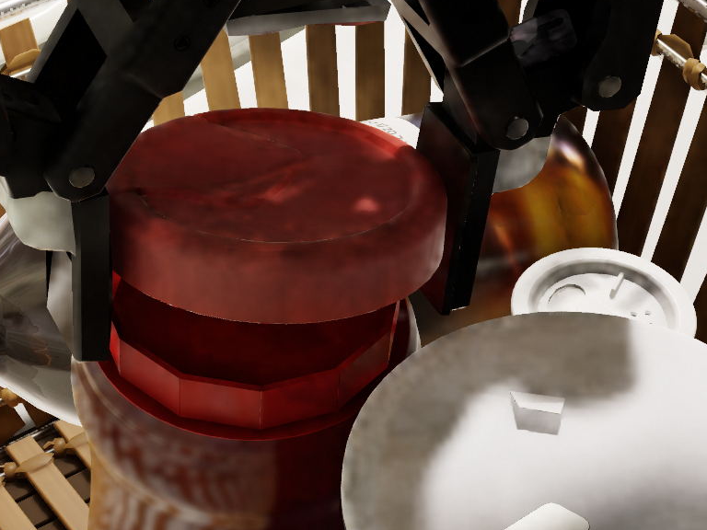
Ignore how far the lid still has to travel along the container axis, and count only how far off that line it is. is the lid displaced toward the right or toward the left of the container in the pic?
toward the right
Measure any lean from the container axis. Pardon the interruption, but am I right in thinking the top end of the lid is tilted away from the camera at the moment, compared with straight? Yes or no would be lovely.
Yes
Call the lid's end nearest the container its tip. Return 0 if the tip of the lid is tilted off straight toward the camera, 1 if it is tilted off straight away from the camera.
0
